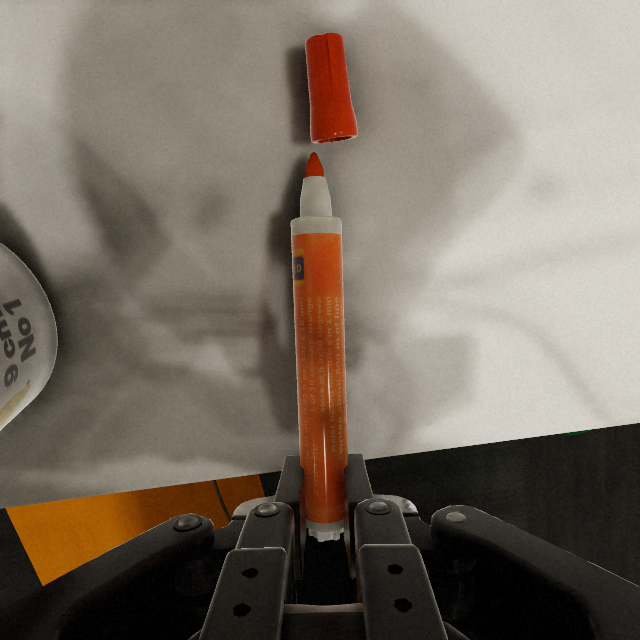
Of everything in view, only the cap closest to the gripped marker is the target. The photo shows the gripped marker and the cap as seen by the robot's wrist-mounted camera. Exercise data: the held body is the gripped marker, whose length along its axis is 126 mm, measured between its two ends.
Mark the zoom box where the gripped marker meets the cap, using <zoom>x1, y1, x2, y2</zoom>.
<zoom>250, 110, 390, 250</zoom>
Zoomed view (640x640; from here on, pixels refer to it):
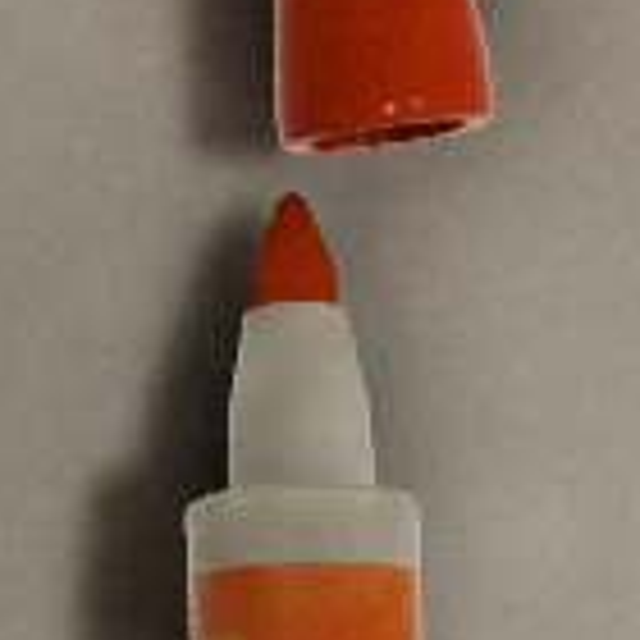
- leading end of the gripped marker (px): (291, 191)
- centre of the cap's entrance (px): (387, 134)
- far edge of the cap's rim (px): (386, 143)
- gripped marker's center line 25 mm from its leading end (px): (303, 550)
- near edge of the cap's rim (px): (388, 125)
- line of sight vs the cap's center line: 84°
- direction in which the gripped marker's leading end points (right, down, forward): [-0.03, -1.00, -0.05]
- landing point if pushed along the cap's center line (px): (286, 152)
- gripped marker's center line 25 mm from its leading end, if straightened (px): (334, 550)

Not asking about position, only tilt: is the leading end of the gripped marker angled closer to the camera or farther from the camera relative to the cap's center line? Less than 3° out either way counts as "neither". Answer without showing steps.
farther

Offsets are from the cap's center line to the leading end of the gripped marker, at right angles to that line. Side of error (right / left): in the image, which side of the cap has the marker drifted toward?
Left

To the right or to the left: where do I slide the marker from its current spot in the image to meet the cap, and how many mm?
To the right, 7.0 mm

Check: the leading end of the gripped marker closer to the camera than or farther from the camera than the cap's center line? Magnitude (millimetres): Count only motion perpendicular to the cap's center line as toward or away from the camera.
Hard to tell from this view: probably between 6.0 mm closer and 6.0 mm farther. I'd look again from closer, or from another side.

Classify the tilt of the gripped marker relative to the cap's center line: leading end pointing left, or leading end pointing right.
right

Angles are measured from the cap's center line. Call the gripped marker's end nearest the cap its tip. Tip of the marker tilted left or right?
Right
